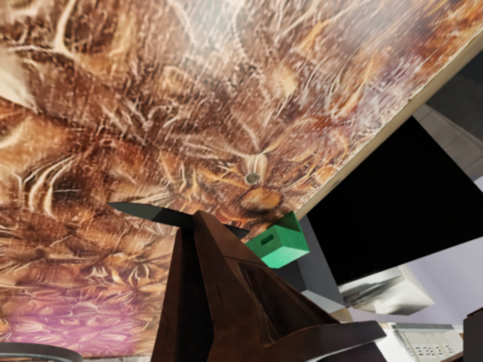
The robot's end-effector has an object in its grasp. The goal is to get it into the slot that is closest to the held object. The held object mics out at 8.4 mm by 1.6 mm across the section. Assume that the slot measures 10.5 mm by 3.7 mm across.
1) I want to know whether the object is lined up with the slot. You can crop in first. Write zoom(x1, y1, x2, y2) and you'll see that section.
zoom(200, 180, 300, 280)
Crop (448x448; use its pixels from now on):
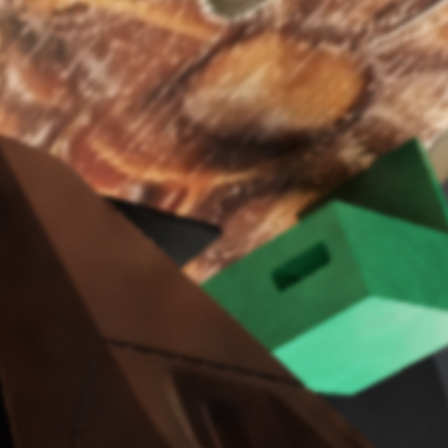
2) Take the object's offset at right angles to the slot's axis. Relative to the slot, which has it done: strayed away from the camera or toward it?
toward
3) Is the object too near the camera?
Yes
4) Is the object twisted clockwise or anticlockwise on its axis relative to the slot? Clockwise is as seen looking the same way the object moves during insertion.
anticlockwise
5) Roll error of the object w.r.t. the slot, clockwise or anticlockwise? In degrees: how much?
anticlockwise, 8.0°
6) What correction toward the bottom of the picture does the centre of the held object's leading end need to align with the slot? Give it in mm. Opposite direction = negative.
0
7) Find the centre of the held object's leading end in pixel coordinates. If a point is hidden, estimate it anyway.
(200, 247)
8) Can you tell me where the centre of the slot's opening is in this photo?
(300, 266)
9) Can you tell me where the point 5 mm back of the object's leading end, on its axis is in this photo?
(177, 242)
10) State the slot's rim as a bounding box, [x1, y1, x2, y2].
[270, 239, 332, 293]
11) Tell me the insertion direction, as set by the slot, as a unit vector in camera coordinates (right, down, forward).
[0.64, 0.29, 0.71]
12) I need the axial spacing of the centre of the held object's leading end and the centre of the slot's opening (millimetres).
25 mm
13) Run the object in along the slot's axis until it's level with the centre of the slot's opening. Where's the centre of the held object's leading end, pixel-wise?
(308, 270)
